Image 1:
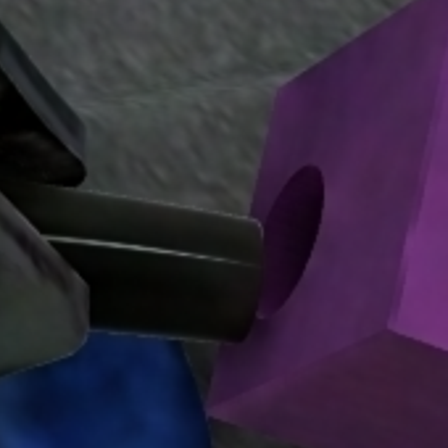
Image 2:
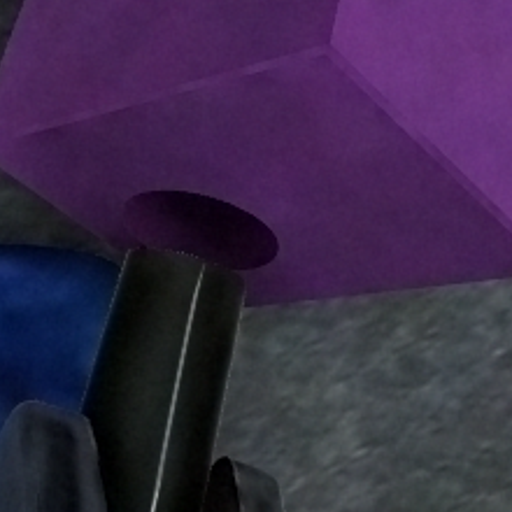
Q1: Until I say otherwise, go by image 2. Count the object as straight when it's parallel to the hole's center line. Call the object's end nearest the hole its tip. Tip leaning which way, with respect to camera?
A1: Toward the camera.

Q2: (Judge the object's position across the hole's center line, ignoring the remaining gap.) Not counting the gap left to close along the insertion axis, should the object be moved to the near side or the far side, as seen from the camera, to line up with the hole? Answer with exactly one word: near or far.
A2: near
